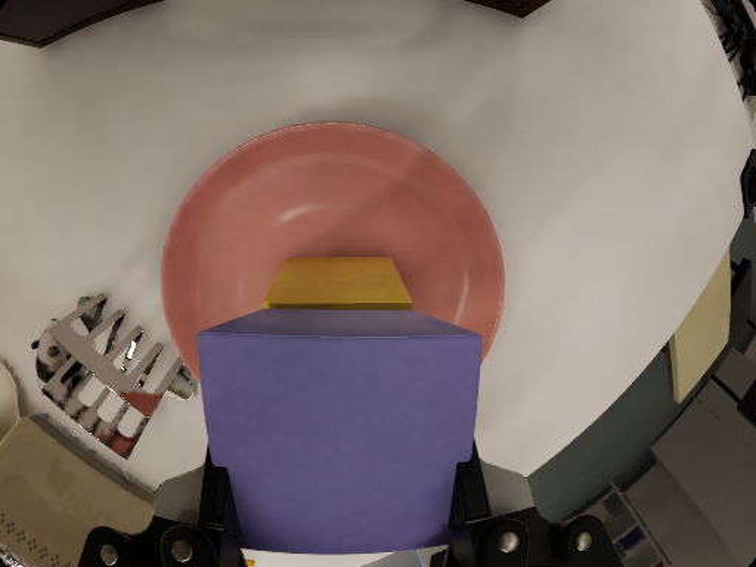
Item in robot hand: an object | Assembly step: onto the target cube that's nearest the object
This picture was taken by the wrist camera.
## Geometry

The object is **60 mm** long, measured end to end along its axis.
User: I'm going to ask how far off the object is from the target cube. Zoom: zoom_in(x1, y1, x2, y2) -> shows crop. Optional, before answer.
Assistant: zoom_in(100, 137, 530, 567)
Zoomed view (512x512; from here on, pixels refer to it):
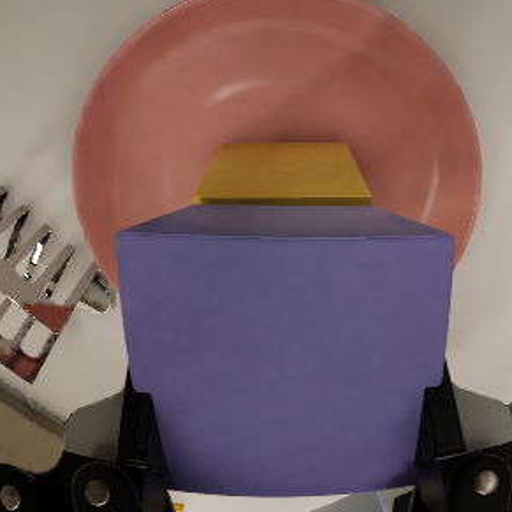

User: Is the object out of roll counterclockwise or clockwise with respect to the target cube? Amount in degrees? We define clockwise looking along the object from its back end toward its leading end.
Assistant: 1° clockwise

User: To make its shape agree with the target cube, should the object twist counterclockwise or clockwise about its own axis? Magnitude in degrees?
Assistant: 1° counterclockwise

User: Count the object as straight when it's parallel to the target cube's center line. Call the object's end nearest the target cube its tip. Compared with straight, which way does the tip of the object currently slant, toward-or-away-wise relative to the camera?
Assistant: Away from the camera

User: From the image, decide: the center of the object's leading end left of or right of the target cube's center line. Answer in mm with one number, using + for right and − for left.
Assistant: 0.4
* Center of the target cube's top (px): [283, 273]
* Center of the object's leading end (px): [284, 294]
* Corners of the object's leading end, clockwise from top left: [193, 203], [376, 205], [370, 368], [202, 369]
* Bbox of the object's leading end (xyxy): [193, 203, 376, 369]
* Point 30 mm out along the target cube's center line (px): [284, 333]
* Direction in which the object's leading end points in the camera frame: [-0.12, 0.00, 0.99]
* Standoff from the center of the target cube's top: 12.8 mm
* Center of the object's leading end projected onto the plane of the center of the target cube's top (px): [284, 271]
